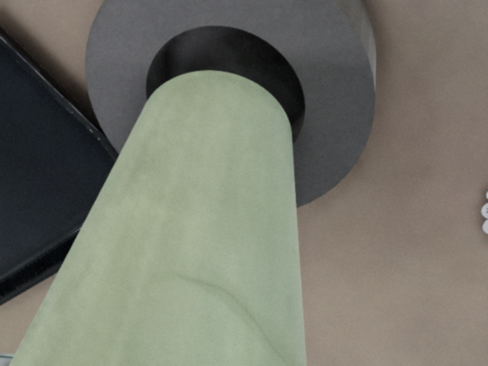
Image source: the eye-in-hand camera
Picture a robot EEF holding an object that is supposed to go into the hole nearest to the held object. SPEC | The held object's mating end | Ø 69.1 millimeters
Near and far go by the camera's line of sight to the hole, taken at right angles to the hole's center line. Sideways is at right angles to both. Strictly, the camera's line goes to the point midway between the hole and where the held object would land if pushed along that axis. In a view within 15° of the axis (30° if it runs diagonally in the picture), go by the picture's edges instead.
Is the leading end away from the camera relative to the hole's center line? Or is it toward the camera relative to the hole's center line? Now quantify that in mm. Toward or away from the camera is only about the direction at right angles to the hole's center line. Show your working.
Leading end at (216, 131), hole at (223, 105)
Gap along the axis ≈ 6.4 mm
Pushed straight in, it lands at (220, 124)
Its miss has a component of 18.4 px away from the camera
Scale that way ≈ 1.88 px/mm
Offset = 18.4 / 1.88 = 9.8 mm
=> away, 9.8 mm
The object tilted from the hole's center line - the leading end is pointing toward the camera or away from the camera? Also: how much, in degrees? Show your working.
Leading end at (216, 131)
50 mm back along its center line: (199, 215)
If it were straight, that would be at (183, 203)
The difference has a component of 5.9 px away from the camera
At about 1.93 px/mm, that's 5.9 / 1.93 = 3.1 mm
Its tail end leans asin(3.1 / 50) = 4° that way, so its leading end points toward the camera
=> toward, 4 deg
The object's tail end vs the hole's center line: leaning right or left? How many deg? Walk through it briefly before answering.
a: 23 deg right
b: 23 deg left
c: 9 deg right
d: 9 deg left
Leading end at (216, 131)
50 mm back along its center line: (199, 215)
If it were straight, that would be at (183, 203)
The difference has a component of 20.0 px right
At about 2.7 px/mm, that's 20.0 / 2.7 = 7.4 mm
Its tail end leans asin(7.4 / 50) = 9° that way, so its leading end points left
=> c
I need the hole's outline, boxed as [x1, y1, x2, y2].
[146, 26, 304, 170]
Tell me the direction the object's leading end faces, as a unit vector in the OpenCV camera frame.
[0.09, -0.70, 0.71]
